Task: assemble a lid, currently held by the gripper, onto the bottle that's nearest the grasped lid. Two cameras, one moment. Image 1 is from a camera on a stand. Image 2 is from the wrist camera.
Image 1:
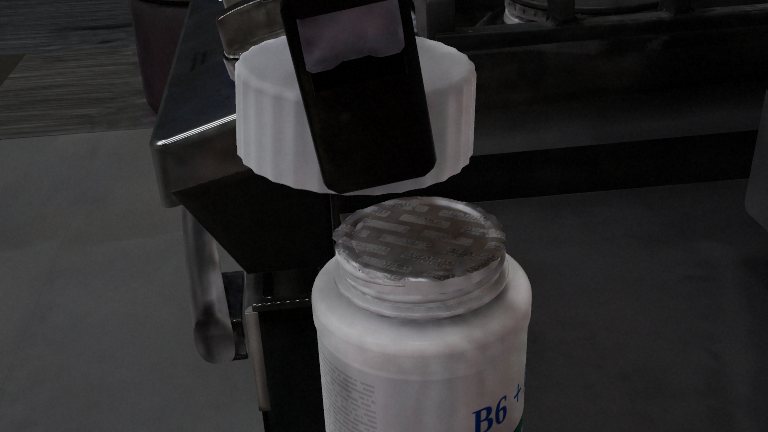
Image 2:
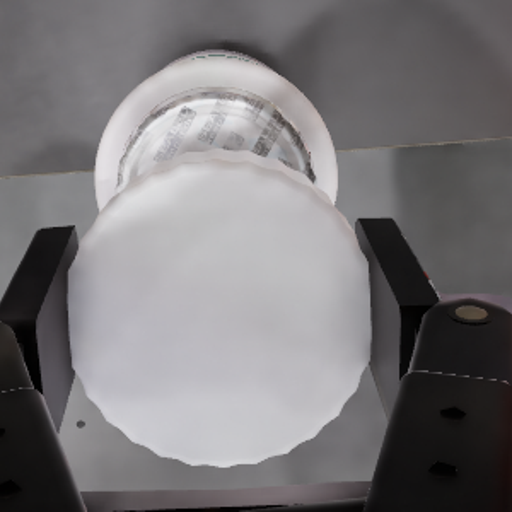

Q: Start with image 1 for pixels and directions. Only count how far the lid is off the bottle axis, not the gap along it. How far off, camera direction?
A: 1 mm too close to the camera.
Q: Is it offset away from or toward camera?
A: Toward
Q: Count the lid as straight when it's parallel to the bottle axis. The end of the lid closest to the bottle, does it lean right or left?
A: It leans left.
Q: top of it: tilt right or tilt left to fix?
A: left
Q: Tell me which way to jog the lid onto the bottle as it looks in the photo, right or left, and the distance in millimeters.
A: Right, 14 millimeters
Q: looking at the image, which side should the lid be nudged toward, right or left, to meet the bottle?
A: right
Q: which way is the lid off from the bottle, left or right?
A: left
